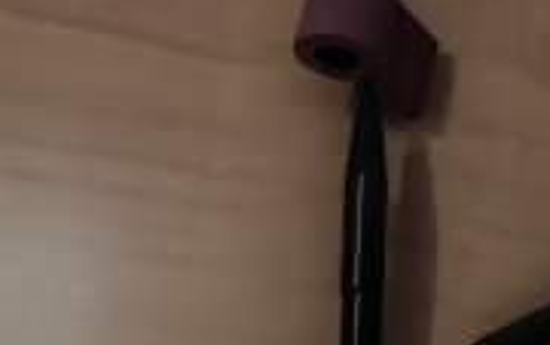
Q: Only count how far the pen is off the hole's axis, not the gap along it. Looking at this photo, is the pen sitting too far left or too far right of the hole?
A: It's sitting too far right.
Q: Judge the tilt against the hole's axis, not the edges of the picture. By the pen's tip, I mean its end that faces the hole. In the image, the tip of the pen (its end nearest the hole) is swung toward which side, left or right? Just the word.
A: left
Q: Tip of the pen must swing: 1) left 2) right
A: 2
